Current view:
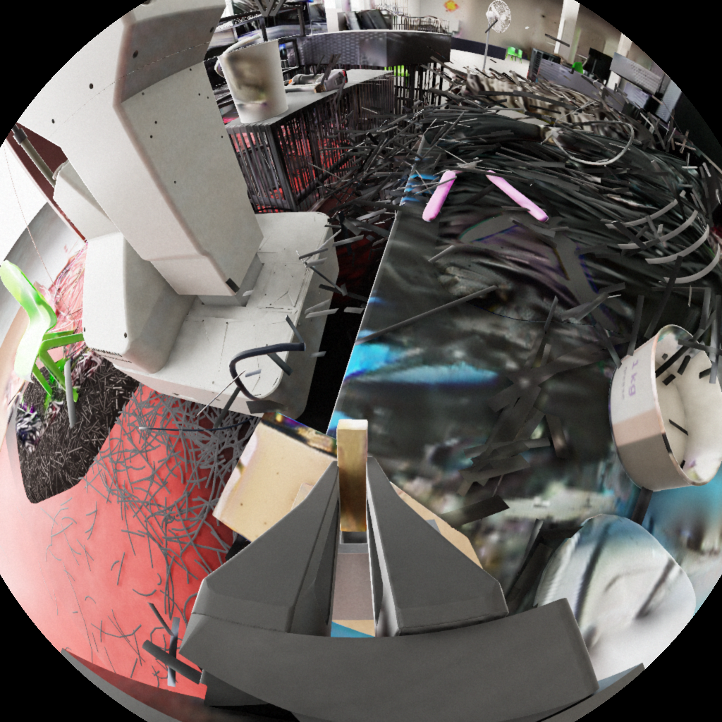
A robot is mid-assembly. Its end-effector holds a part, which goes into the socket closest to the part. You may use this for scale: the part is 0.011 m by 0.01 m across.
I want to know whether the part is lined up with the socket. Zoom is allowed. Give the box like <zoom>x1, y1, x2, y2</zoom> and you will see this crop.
<zoom>250, 430, 410, 590</zoom>
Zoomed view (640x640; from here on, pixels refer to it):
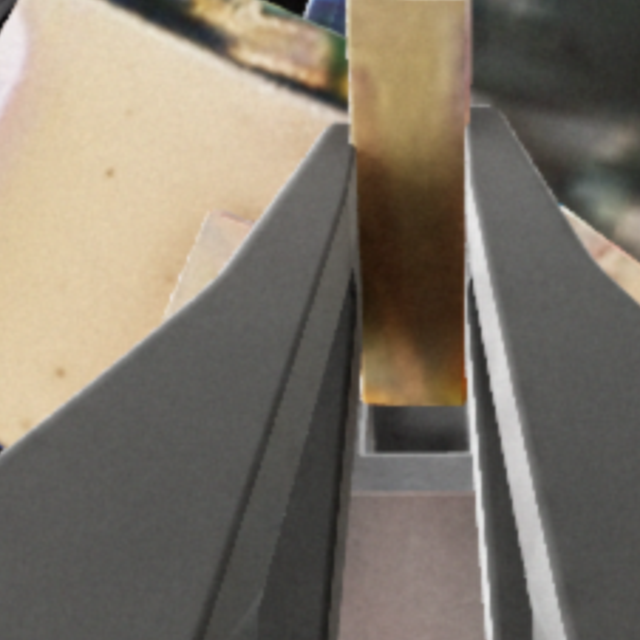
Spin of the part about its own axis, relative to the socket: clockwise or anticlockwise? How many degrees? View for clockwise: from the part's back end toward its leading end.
clockwise, 2 degrees
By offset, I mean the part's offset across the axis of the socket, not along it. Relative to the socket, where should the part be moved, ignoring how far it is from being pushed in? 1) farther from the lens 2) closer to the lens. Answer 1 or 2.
1
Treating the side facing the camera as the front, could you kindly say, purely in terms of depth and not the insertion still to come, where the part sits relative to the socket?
In front of it
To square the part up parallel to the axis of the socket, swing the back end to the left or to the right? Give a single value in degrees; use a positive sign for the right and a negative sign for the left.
0
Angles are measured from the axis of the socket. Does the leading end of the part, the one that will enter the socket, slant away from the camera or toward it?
away
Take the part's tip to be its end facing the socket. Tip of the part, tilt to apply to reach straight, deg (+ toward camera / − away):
6°
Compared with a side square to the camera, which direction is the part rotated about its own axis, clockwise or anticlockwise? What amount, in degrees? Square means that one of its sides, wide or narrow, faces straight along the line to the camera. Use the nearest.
clockwise, 3 degrees
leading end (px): (416, 378)
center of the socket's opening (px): (419, 424)
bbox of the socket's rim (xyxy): [363, 397, 474, 453]
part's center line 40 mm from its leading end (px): (411, 54)
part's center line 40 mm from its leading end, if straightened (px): (408, 39)
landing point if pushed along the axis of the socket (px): (417, 433)
